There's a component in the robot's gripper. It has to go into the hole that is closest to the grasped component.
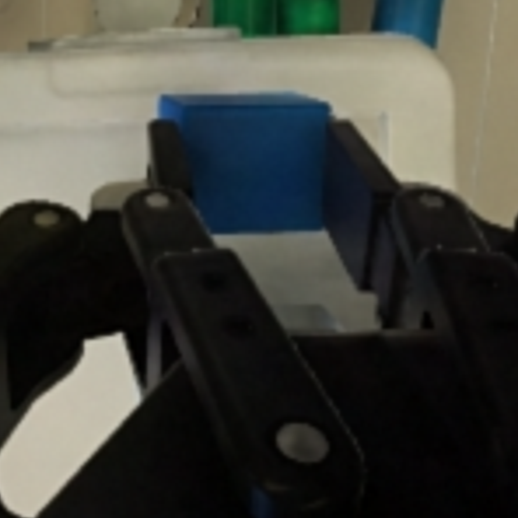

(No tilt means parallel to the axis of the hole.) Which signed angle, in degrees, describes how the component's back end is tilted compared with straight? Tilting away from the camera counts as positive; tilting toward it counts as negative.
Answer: +2°

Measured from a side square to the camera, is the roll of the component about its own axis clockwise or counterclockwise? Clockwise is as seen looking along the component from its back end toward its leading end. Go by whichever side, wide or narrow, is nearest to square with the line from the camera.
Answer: Counterclockwise

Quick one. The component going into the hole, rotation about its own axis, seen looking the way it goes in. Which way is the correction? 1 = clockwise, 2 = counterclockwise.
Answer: 1

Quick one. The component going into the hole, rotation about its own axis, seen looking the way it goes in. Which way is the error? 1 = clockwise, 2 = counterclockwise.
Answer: 2

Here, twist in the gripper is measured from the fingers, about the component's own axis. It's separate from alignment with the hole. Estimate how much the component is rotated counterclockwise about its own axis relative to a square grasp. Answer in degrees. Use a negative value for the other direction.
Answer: 7

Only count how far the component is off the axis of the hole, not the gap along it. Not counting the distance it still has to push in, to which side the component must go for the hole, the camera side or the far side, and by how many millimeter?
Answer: To the camera side, 5 mm.

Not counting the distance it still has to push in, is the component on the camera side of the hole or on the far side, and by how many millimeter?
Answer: On the far side, 5 mm.
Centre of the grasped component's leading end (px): [237, 223]
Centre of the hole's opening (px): [262, 323]
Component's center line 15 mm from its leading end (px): [240, 160]
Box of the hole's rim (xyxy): [177, 304, 353, 345]
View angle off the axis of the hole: 62 deg

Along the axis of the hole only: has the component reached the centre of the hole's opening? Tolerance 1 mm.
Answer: No
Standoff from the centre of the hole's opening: 0.022 m
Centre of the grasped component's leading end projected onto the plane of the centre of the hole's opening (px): [234, 309]
